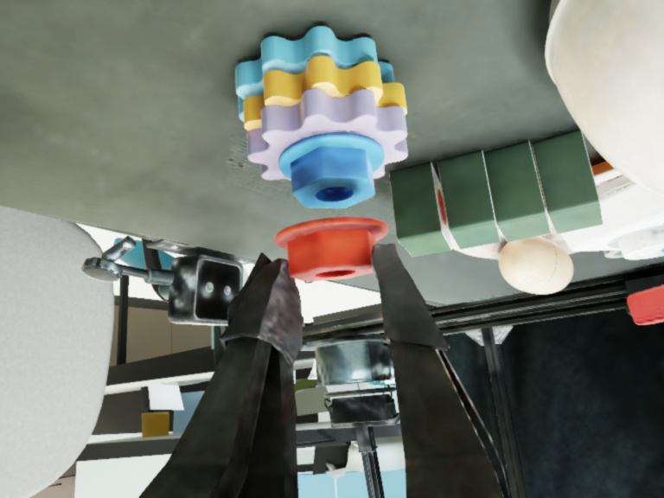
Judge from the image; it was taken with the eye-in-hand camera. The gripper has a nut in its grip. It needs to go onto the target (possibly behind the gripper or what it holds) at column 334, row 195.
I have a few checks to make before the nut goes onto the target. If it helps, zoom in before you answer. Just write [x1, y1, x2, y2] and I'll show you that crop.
[240, 160, 410, 330]
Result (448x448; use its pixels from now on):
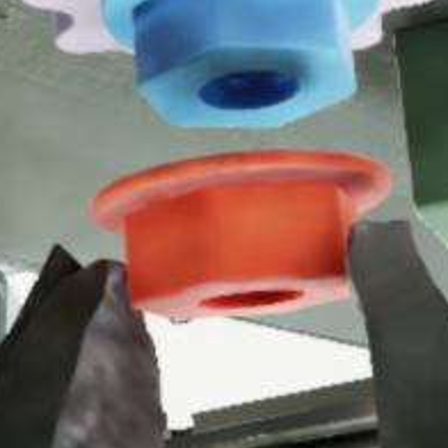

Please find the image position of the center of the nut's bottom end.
x=239, y=188

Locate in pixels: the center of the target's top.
x=249, y=93

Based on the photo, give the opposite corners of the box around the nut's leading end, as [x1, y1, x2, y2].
[88, 146, 390, 223]

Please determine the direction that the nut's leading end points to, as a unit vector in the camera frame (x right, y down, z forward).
[-0.10, -0.97, 0.20]

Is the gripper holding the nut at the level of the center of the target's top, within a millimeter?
No

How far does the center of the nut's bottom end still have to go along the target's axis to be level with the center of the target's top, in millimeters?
13 mm

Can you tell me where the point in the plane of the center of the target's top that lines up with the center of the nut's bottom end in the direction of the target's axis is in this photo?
x=230, y=80

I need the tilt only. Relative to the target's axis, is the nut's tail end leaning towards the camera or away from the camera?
Away

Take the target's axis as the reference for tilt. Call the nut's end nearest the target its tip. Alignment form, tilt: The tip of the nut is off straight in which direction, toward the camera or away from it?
The tip is off straight by 5° toward the camera.

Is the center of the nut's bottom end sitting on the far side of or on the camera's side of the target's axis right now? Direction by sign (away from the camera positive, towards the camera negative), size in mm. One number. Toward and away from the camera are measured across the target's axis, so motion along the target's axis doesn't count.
-4

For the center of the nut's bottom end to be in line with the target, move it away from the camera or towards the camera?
Away
